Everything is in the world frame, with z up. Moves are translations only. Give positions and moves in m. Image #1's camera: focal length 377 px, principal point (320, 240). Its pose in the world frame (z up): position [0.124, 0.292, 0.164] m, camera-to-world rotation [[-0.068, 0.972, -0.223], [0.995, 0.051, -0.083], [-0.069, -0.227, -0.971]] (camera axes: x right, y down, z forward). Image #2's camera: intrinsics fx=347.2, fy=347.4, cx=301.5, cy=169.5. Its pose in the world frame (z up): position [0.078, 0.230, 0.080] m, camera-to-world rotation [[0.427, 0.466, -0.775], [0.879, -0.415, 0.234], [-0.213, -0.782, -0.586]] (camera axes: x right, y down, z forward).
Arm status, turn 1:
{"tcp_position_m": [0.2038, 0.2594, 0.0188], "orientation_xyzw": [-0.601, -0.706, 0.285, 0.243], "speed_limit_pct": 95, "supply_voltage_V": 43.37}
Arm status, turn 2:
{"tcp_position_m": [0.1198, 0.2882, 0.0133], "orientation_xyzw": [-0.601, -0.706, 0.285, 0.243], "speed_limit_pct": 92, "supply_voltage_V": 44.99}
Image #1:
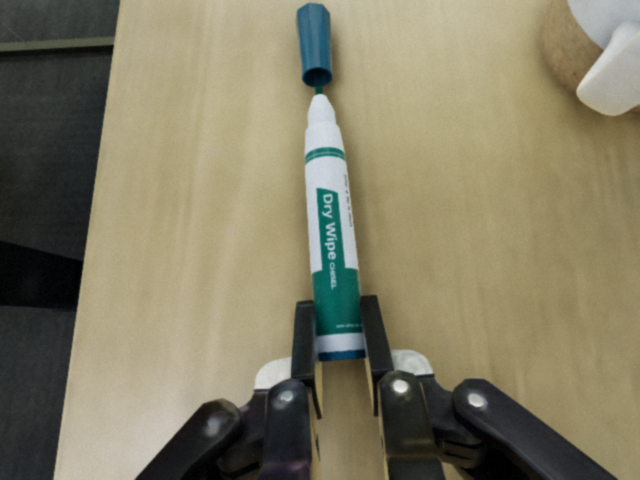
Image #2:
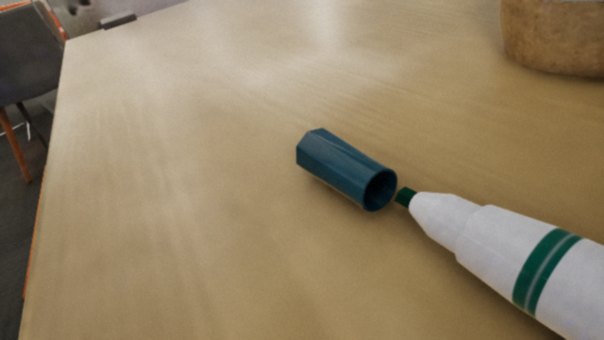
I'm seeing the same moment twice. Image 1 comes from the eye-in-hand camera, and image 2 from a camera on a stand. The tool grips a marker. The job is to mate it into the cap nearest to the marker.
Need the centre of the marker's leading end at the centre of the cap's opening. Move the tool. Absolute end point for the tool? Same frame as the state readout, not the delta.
[0.1137, 0.2869, 0.0111]
